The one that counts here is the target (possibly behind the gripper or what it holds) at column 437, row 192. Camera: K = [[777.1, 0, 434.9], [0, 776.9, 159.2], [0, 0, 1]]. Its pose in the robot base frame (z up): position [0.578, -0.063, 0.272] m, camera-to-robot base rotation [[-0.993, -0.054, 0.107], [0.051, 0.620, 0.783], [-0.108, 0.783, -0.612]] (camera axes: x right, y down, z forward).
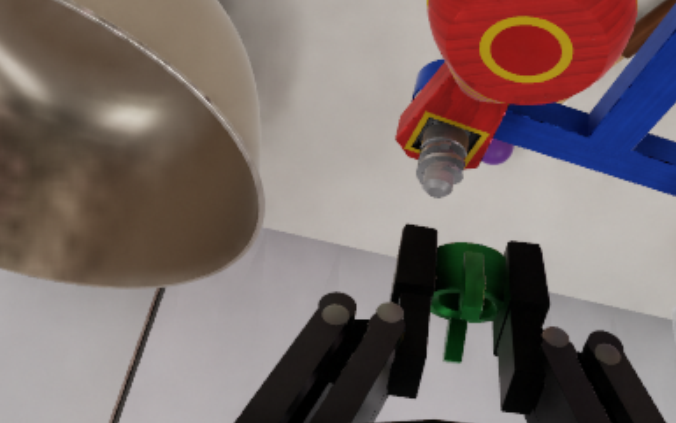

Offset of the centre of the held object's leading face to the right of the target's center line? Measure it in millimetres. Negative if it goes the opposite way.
9
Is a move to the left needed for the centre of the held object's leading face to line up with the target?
yes
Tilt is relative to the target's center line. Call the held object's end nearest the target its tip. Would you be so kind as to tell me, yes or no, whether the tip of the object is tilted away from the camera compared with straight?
No
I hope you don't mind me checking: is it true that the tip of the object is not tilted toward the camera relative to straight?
No
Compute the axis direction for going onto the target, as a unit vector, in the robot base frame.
[0.00, 0.00, -1.00]
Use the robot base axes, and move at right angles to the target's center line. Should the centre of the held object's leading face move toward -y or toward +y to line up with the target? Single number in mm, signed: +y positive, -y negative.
-6
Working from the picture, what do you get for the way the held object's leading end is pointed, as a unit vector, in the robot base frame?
[-0.01, -0.07, -1.00]
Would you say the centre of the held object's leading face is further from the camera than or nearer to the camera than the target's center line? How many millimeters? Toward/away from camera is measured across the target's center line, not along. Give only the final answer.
5 mm further
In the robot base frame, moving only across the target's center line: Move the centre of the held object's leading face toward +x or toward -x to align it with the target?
+x
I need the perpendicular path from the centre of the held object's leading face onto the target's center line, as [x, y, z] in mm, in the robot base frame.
[8.2, -5.7, 0.0]
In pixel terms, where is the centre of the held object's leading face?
[468, 260]
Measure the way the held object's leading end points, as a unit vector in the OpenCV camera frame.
[0.12, -0.82, 0.56]
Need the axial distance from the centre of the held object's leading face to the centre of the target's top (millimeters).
14
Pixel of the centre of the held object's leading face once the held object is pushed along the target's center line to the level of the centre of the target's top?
[473, 209]
